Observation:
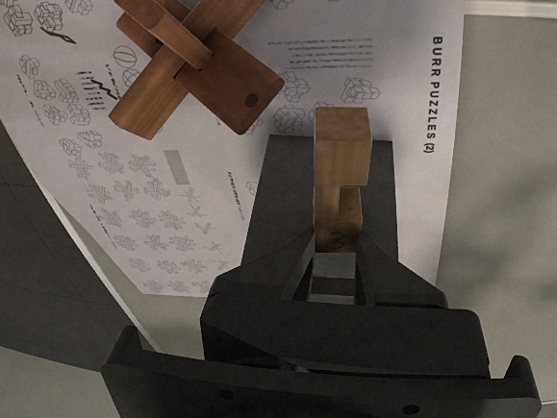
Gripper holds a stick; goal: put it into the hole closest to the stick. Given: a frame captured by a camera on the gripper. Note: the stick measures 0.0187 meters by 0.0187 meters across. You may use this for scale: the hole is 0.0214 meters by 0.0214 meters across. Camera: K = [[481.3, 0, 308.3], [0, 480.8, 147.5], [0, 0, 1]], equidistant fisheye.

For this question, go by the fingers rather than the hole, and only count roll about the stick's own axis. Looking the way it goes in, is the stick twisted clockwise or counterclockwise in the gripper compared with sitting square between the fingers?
It's twisted counterclockwise in the gripper.
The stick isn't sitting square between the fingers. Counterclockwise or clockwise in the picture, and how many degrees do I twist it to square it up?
Clockwise, 6°
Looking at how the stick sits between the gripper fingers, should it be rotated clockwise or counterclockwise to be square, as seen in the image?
Clockwise
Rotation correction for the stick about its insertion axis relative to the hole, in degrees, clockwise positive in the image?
+5
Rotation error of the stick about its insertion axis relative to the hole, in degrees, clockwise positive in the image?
-5
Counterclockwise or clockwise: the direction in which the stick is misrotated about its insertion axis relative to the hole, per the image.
counterclockwise
